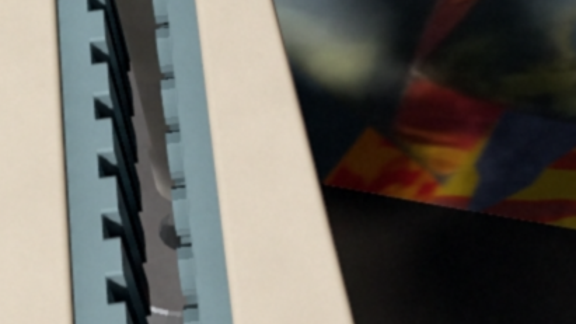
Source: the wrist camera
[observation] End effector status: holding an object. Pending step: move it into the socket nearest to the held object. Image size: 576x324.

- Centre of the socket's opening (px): (181, 230)
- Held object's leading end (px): (179, 185)
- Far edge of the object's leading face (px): (181, 165)
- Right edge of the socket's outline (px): (205, 234)
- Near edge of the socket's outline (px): (178, 251)
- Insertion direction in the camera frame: [-0.11, 0.66, 0.74]
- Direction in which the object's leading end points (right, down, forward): [0.07, 0.53, 0.85]
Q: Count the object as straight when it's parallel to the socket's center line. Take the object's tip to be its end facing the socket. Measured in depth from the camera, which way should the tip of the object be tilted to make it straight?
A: Toward the camera
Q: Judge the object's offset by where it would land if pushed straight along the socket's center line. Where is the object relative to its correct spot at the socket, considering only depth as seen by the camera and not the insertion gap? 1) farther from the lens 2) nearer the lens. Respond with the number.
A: 2
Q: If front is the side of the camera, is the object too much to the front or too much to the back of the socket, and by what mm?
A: Too much to the front, 3.3 mm.
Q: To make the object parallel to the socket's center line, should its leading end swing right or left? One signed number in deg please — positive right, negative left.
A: -9
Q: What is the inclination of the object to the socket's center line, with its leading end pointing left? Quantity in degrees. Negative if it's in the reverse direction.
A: -9
